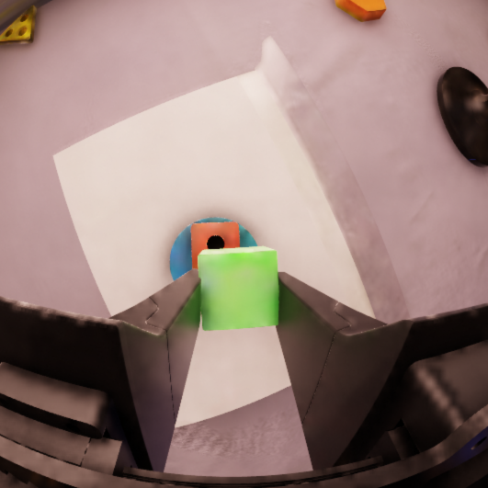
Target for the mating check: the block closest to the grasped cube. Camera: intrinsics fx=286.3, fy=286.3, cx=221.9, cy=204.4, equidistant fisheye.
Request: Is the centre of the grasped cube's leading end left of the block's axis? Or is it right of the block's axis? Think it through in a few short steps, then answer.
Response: Leading end at [235, 279], block at [216, 263]
Gap along the axis ≈ 29.8 mm
Pushed straight on, it lands at [231, 271]
Its miss has a component of 15.2 px right
Scale that way ≈ 1.88 px/mm
Offset = 15.2 / 1.88 = 8.1 mm
Answer: Right
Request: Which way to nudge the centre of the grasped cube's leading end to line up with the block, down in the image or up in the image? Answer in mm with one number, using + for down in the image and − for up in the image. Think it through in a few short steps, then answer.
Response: Leading end at [235, 279], block at [216, 263]
Gap along the axis ≈ 29.8 mm
Pushed straight on, it lands at [231, 271]
Its miss has a component of 8.2 px down in the image
Scale that way ≈ 1.85 px/mm
Offset = 8.2 / 1.85 = 4.4 mm
Answer: -4.4
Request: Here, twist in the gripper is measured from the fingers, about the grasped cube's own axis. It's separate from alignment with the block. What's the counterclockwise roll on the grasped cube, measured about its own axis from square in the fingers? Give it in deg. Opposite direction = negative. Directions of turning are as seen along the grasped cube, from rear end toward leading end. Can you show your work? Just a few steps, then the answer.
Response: Across its leading end, its midline runs from [203, 280] to [266, 276]
Square in the fingers, that would run from [203, 277] to [266, 279]
So it's rolled about 6° counterclockwise
Answer: 6
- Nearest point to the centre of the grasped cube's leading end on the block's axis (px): [216, 268]
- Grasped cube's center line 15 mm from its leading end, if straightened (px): [237, 284]
